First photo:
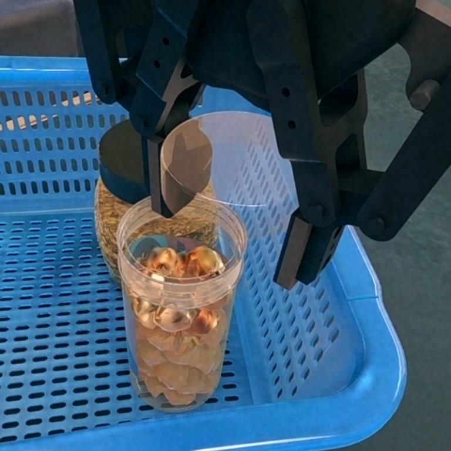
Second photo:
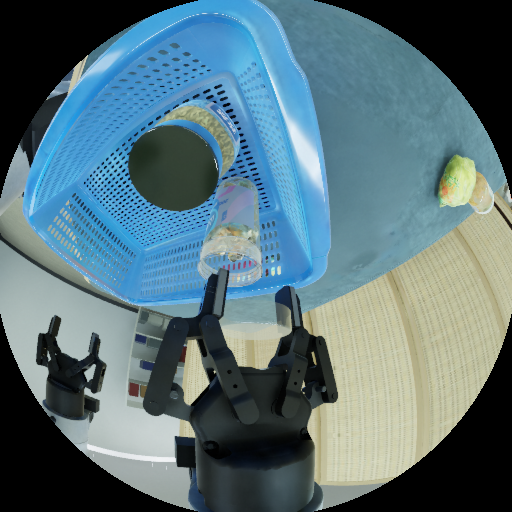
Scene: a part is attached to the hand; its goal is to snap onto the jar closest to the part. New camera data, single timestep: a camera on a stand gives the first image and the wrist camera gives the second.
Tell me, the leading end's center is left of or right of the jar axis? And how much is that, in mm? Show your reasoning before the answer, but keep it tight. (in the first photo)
Leading end at x=236, y=186, jar at x=182, y=233
Gap along the axis ≈ 35.1 mm
Pushed straight on, it lands at x=227, y=249
Its miss has a component of 46.0 px right
Scale that way ≈ 2.4 px/mm
Offset = 46.0 / 2.4 = 19.2 mm
Answer: 19.2 mm right

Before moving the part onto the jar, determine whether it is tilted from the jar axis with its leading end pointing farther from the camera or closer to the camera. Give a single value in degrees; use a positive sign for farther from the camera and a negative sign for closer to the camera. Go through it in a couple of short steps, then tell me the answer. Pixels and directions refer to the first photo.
If it were straight, the part would be seen about 49° from end-on
It's seen about 50° from end-on
Its rear end leans 50 - 49 = 1° farther from the camera, so its leading end points closer to the camera
Answer: -1

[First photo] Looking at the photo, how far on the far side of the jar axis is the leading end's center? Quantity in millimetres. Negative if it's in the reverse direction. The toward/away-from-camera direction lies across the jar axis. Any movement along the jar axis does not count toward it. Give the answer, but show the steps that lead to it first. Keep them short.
The first photo: leading end at x=236, y=186, jar at x=182, y=233
The second photo: leading end at x=254, y=314, jar at x=229, y=272
Let g be the gap along the axis, d the offset away from the first photo's camera, and s the offset to the right in the first photo
s ≈ 19.2 mm
In the first photo it looks 18.3 mm out along the axis: 0.69 g + 0.73 d - 0.05 s = 18.3
In the second photo it looks 30.5 mm out along the axis: 0.85 g - 0.51 d - 0.14 s = 30.5
Solving: g = 35.0 mm, d = -6.7 mm
Answer: -6.7

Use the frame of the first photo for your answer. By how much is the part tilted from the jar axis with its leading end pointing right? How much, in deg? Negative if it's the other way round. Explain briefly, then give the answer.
Leading end at x=236, y=186
10 mm back along its center line: x=238, y=164
If it were straight, that would be at x=239, y=164
The difference has a component of 0.9 px left
At about 2.85 px/mm, that's 0.9 / 2.85 = 0.3 mm
Its rear end leans asin(0.3 / 10) = 2° that way, so its leading end points right
Answer: +2

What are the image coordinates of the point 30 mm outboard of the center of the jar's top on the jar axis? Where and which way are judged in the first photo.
x=185, y=179

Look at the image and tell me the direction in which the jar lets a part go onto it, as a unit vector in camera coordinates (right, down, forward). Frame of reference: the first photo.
[-0.09, 0.70, 0.71]

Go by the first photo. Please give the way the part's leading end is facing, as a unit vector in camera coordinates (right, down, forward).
[-0.06, 0.71, 0.70]

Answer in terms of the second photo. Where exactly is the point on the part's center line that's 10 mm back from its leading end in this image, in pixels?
x=254, y=326

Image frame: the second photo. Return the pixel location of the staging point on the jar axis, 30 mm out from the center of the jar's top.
x=227, y=305

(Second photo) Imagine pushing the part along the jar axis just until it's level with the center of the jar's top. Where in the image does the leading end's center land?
x=253, y=274
